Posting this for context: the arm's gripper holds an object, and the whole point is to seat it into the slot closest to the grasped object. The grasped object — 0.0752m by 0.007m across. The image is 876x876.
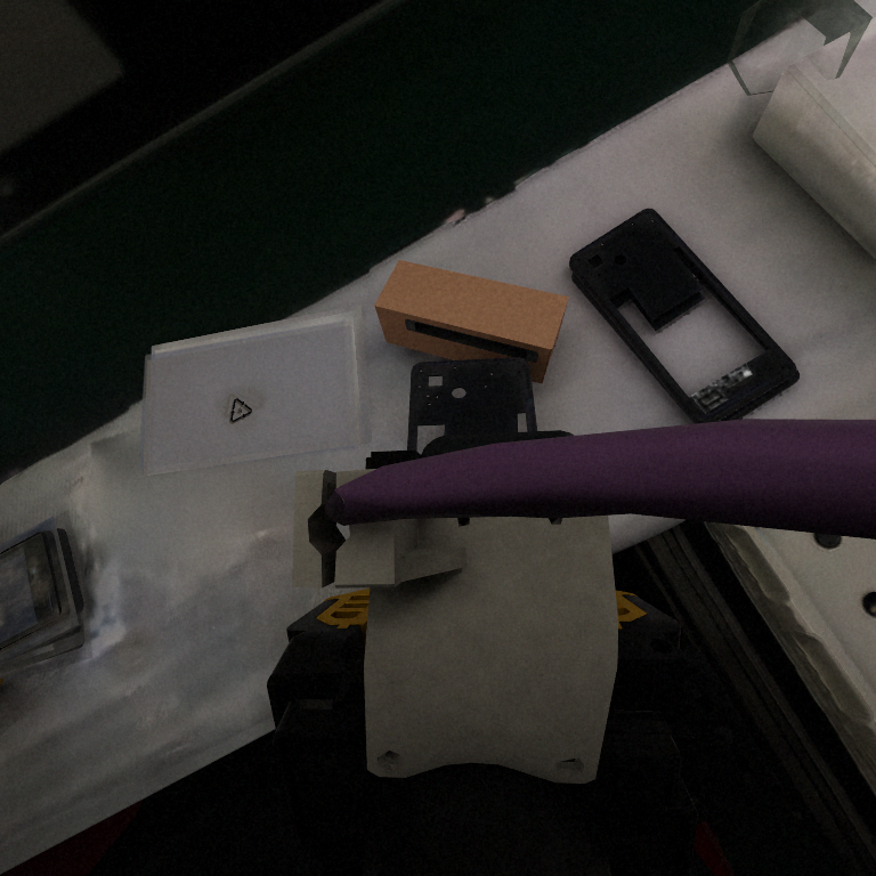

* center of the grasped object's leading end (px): [469, 361]
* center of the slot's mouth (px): [469, 340]
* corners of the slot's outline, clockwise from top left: [413, 321], [527, 350], [526, 359], [415, 331]
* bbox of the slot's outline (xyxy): [413, 321, 527, 359]
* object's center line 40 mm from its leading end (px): [471, 414]
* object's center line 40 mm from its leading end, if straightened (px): [447, 413]
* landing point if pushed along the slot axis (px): [477, 342]
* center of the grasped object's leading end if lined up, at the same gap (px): [461, 359]

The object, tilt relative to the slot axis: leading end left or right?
left

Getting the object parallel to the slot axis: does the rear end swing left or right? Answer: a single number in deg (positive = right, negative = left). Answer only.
-19.2

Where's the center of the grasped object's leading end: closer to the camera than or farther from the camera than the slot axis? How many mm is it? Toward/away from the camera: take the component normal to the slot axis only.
closer, 1 mm

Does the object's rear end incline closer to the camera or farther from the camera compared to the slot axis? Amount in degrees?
closer, 8.7 deg

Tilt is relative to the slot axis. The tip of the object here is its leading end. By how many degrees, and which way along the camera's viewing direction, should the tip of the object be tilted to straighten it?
8.7° toward the camera
